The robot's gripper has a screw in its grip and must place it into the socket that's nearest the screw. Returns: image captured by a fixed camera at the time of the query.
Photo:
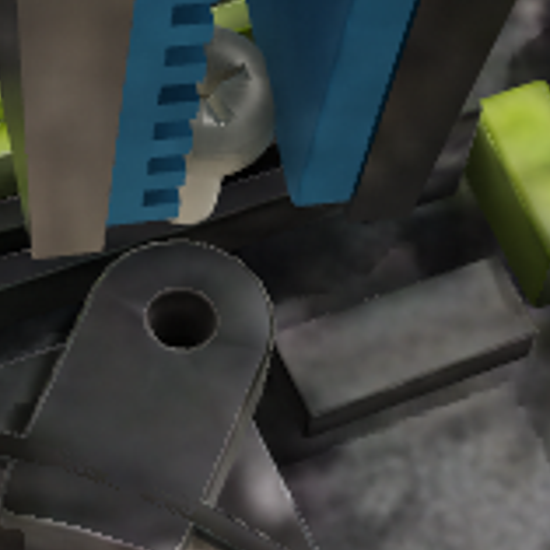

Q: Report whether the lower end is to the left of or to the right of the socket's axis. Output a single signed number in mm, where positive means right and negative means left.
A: -0.8
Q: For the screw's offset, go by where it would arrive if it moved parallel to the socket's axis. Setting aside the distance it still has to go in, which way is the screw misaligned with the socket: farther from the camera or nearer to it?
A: Nearer
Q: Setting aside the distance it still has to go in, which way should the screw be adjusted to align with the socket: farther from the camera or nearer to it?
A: Farther
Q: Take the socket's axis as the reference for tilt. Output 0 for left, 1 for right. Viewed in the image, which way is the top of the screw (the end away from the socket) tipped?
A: 1
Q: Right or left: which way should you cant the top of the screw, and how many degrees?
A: Left, 1.9 degrees
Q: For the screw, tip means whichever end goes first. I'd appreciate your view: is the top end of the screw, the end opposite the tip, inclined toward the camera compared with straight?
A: Yes
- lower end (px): (182, 196)
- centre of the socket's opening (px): (181, 319)
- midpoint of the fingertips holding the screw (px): (197, 89)
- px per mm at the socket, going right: 15.9
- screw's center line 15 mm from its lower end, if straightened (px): (195, 68)
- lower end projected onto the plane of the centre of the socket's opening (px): (168, 328)
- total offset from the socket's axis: 1.1 mm
